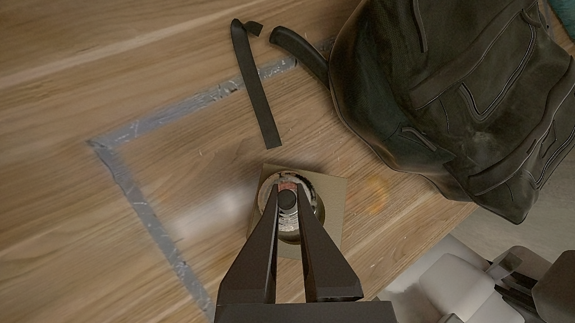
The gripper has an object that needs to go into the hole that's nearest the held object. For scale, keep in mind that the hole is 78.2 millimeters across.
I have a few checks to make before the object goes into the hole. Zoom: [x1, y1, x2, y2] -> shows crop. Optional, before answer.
[210, 160, 370, 320]
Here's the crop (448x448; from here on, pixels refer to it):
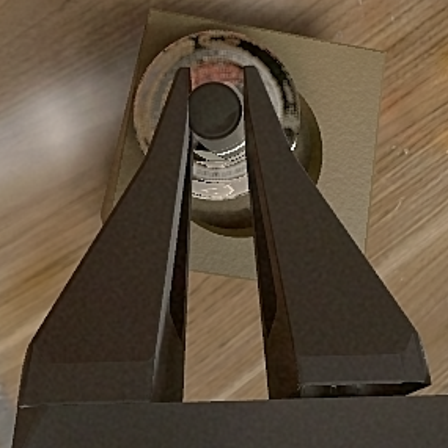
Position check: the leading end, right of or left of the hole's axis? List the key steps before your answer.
Leading end at (216, 112), hole at (241, 149)
Gap along the axis ≈ 8.7 mm
Pushed straight in, it lands at (215, 112)
Its miss has a component of 26.6 px left
Scale that way ≈ 2.1 px/mm
Offset = 26.6 / 2.1 = 12.7 mm
So: Left
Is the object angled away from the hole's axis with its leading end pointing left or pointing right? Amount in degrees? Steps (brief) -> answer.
Leading end at (216, 112)
50 mm back along its center line: (215, 112)
If it were straight, that would be at (230, 110)
The difference has a component of 15.2 px left
At about 2.67 px/mm, that's 15.2 / 2.67 = 5.7 mm
Its tail end leans asin(5.7 / 50) = 7° that way, so its leading end points right
So: Right, 7 deg
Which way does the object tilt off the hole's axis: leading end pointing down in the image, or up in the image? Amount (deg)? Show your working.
Leading end at (216, 112)
50 mm back along its center line: (215, 112)
If it were straight, that would be at (230, 110)
The difference has a component of 2.0 px down in the image
At about 2.73 px/mm, that's 2.0 / 2.73 = 0.7 mm
Its tail end leans asin(0.7 / 50) = 1° that way, so its leading end points up in the image
So: Up, 1 deg
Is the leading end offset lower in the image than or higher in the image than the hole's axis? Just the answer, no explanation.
Higher
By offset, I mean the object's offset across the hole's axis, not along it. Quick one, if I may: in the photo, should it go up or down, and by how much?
Down, 17.1 mm
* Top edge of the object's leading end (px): (216, 30)
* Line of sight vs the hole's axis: 9 deg
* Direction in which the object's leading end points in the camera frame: [0.01, 0.19, 0.98]
